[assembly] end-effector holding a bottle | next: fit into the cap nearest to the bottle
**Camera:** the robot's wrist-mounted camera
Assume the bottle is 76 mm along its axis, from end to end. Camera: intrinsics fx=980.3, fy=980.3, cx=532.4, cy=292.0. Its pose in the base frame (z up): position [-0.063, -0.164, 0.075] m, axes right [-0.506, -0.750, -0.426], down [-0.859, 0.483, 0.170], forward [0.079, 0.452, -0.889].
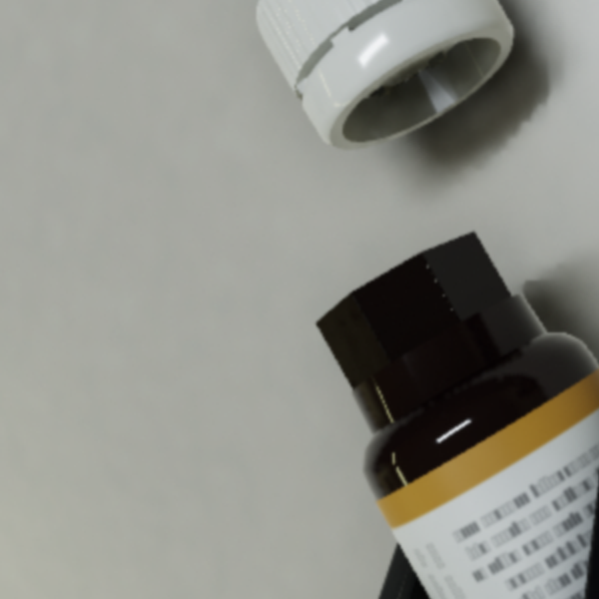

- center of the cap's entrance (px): (422, 91)
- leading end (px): (400, 279)
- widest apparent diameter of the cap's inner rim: 181 px
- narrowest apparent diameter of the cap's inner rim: 56 px
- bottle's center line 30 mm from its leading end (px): (563, 558)
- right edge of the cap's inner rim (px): (501, 47)
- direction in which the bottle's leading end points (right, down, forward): [-0.51, -0.86, 0.07]
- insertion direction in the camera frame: [-0.51, -0.86, 0.08]
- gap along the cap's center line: 16.7 mm
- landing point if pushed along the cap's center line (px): (313, 129)
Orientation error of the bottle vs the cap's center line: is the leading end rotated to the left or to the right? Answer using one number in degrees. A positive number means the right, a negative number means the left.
-0.2
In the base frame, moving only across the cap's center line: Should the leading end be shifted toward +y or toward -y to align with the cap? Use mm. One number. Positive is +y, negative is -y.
-6.5
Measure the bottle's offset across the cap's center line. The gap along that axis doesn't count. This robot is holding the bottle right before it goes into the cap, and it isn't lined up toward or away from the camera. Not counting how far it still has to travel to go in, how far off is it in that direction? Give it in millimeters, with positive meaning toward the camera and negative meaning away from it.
+6.5 mm
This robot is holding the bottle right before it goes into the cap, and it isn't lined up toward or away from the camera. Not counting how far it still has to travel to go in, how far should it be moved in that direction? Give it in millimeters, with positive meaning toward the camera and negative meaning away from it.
-6.5 mm
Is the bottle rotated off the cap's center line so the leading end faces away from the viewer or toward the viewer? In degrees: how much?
toward, 0.6°
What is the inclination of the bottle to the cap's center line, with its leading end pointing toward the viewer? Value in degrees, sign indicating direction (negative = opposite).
0.6
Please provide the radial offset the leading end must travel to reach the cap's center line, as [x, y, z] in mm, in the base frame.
[0.0, -6.5, -11.2]
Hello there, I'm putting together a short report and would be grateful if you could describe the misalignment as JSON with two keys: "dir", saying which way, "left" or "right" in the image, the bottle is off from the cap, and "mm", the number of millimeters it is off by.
{"dir": "left", "mm": 11.2}
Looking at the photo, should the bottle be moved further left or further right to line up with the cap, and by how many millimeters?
Further right, 11.2 mm
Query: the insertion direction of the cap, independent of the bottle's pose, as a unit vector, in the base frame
[1.00, 0.00, 0.00]
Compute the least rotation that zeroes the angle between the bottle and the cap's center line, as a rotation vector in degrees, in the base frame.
[0, 1, 0]
